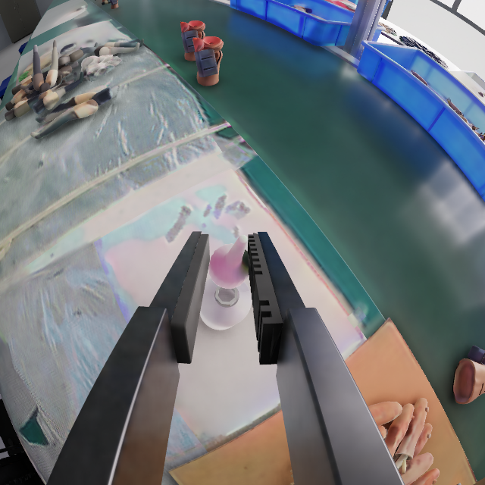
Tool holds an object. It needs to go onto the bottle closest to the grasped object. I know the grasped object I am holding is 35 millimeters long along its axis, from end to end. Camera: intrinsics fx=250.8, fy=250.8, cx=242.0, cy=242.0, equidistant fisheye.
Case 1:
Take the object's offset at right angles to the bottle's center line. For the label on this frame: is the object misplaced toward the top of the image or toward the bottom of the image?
Top
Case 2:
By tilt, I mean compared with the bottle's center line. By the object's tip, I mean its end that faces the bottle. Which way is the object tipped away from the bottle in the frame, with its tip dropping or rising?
rising
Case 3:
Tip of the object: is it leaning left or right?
Left.
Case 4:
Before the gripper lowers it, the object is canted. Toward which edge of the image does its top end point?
Right
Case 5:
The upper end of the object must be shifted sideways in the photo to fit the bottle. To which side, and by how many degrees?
Left, 6°
